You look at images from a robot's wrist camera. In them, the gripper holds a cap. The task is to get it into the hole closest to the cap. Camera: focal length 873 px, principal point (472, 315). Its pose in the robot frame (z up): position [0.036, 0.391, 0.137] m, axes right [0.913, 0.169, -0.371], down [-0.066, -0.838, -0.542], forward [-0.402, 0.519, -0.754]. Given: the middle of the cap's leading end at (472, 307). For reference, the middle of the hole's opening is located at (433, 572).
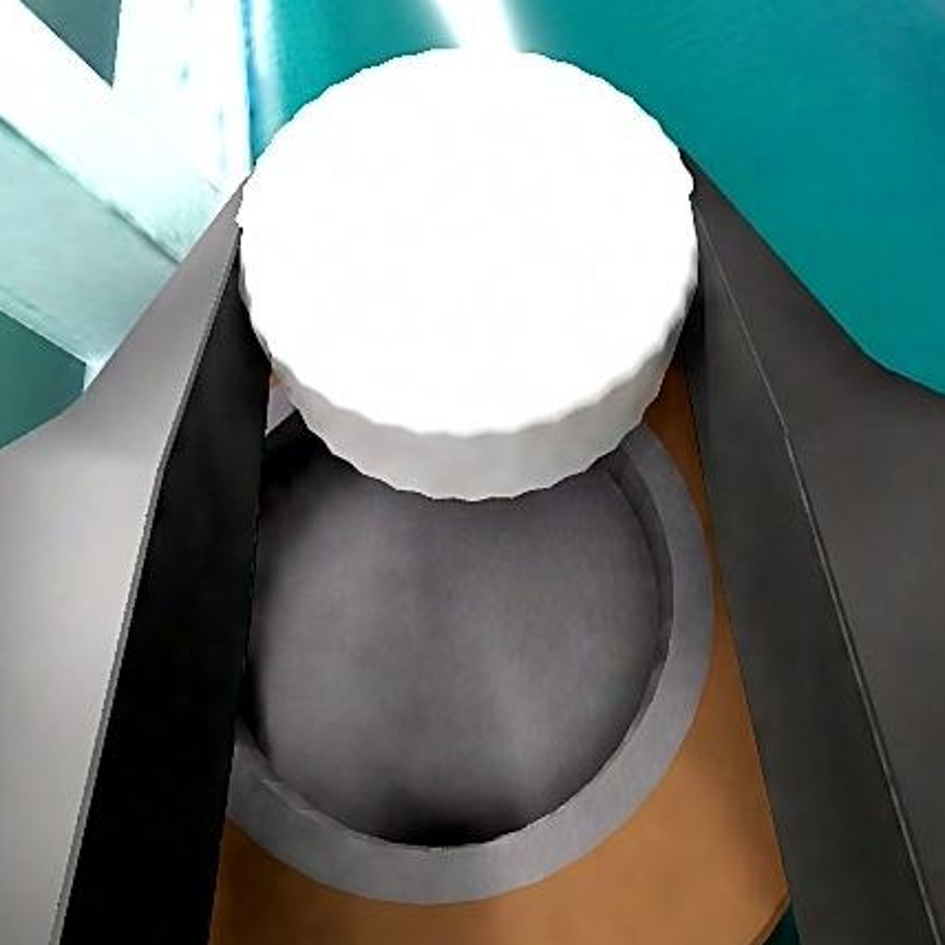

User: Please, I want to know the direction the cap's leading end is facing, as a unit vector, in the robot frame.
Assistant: [-0.35, 0.05, -0.94]
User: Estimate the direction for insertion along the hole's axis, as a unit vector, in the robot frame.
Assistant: [-0.35, 0.04, -0.94]
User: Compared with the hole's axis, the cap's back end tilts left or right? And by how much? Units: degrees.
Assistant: 0°
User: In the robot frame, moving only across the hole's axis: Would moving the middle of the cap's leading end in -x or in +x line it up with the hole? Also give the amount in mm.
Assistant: -x, 0.5 mm
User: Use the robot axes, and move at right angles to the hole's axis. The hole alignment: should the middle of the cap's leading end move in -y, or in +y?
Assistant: -y
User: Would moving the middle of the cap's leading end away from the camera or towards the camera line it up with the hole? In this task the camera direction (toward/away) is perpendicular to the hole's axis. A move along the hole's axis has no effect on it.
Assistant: Towards
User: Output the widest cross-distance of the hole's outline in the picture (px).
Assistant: 494 px
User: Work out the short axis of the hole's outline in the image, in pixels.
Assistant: 473 px
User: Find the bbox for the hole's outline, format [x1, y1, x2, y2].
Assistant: [196, 359, 672, 851]
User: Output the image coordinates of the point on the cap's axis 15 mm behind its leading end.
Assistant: (465, 211)
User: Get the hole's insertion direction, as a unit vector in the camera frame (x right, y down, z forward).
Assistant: [0.03, 0.50, 0.87]
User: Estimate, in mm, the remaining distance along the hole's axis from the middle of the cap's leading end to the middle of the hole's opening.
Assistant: Unclear when looking along the axis: roughly 5 to 16 mm. A look from the side would settle it.
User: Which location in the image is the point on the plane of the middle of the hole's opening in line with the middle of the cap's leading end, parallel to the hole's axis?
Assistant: (476, 356)
